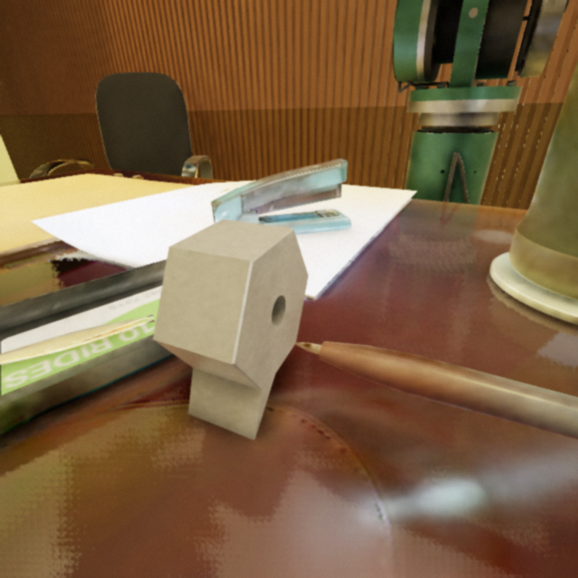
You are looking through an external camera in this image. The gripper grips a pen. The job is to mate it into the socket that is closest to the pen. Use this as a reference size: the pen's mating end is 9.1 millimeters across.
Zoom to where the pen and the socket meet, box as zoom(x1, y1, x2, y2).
zoom(230, 260, 400, 430)
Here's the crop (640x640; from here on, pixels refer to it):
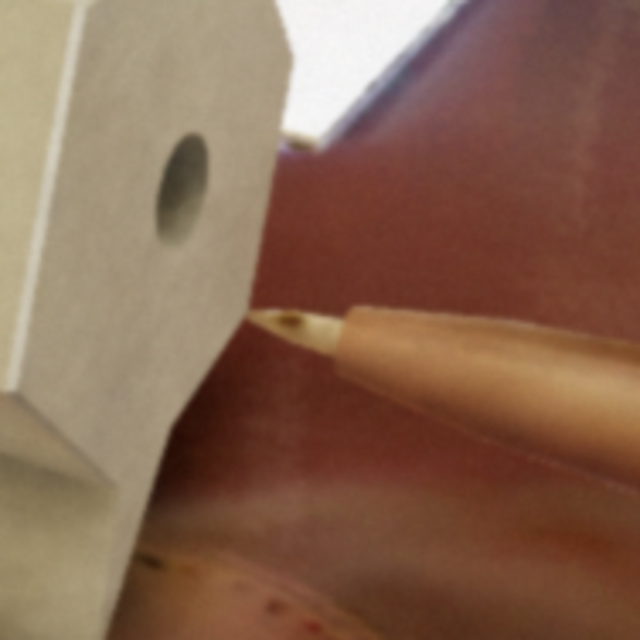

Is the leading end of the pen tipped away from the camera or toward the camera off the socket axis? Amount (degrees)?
1 degree away

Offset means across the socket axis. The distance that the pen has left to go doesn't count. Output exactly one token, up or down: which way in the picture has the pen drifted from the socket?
down

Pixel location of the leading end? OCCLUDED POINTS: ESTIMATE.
(248, 314)

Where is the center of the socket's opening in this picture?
(183, 191)

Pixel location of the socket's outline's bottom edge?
(168, 251)

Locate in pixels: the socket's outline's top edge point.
(198, 132)

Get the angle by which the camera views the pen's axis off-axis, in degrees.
71

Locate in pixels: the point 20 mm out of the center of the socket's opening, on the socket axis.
(414, 244)

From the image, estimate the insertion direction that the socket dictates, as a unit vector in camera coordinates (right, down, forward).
[-0.91, -0.18, 0.37]

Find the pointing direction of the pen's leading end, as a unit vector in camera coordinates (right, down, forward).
[-0.91, -0.18, 0.38]

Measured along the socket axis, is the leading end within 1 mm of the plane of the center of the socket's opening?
No

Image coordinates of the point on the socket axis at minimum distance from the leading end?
(271, 211)

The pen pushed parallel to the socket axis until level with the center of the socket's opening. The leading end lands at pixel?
(160, 291)

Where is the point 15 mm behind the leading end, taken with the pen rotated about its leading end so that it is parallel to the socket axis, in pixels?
(429, 362)

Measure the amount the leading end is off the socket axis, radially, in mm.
8.5
